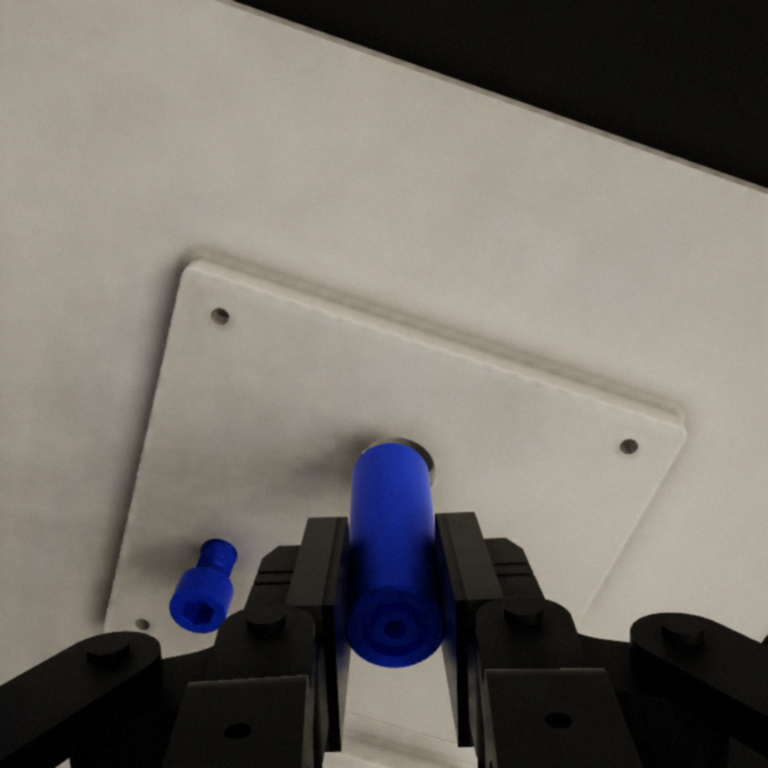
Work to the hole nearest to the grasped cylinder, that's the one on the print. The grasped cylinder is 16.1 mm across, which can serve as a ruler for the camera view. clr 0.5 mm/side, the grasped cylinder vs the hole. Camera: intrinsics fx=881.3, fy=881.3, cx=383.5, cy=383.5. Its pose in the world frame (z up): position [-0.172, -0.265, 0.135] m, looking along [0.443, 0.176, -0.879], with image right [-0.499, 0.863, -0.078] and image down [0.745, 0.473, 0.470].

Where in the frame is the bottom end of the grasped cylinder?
(390, 476)
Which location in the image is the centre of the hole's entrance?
(395, 471)
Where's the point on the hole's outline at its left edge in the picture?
(357, 466)
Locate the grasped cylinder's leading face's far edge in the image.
(386, 509)
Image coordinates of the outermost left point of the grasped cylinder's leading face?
(352, 473)
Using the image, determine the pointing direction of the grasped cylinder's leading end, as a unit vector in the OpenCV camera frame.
[-0.01, -0.39, 0.92]
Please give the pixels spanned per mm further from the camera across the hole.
3.8
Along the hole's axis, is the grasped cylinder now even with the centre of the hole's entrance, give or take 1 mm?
No
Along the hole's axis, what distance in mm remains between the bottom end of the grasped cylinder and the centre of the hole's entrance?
10 mm
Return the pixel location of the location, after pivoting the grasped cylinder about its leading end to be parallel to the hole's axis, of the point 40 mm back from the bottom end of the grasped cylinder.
(373, 609)
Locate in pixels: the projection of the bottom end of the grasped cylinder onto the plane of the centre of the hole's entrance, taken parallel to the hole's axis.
(393, 450)
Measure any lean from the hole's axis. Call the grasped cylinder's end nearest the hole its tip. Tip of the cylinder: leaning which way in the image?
Left
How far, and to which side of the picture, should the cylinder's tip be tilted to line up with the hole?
4° to the right
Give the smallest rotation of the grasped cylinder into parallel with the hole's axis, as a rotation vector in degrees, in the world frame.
[2, 7, 0]
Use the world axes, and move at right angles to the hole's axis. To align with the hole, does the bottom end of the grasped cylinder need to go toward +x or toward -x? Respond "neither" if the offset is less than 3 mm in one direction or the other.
+x
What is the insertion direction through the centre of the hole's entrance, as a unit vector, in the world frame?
[0.00, 0.00, -1.00]
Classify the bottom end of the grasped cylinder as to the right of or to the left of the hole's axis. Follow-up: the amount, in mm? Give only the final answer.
Left, 1 mm
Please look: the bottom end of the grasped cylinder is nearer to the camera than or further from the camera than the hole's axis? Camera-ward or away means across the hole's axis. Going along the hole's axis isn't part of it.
Nearer
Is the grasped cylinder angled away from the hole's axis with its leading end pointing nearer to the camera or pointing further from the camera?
Further
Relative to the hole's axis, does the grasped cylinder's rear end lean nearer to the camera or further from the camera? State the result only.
Nearer
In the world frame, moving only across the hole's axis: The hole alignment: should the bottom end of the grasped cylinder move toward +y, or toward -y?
+y
